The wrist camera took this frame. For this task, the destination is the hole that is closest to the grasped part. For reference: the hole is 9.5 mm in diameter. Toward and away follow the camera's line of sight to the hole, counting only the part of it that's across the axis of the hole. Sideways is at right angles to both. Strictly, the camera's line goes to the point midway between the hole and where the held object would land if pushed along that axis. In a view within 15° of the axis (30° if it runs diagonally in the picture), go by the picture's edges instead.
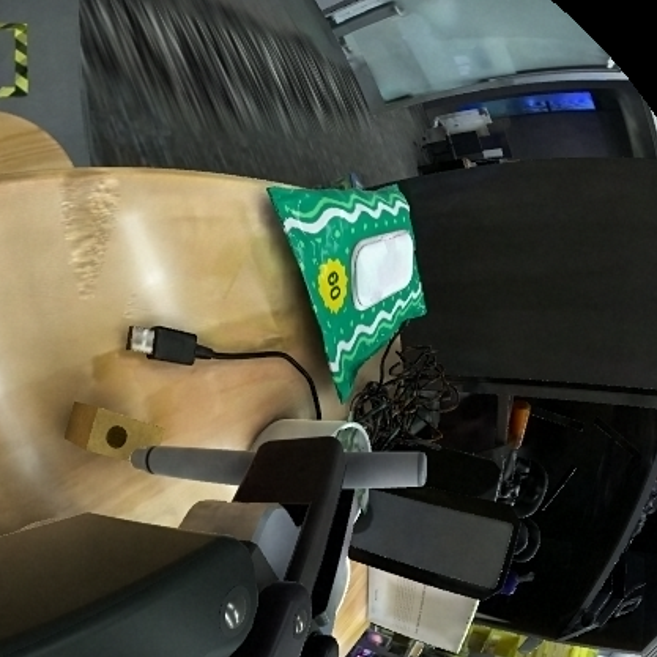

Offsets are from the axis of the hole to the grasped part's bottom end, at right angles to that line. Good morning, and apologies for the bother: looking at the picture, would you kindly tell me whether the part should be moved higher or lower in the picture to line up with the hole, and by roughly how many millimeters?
Higher, by 6 mm
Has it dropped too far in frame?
Yes
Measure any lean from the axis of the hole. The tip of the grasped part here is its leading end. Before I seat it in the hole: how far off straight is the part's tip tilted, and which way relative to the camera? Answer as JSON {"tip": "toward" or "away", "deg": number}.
{"tip": "toward", "deg": 7.4}
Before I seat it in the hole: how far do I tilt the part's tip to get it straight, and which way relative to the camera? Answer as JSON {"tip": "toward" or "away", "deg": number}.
{"tip": "away", "deg": 7.4}
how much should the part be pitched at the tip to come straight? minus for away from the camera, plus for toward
-7.4°
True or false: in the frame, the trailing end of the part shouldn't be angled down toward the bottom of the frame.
False
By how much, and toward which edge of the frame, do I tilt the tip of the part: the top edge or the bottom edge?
11.3° toward the top edge
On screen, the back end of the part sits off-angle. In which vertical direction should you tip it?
Down
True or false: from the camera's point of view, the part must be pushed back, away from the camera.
False
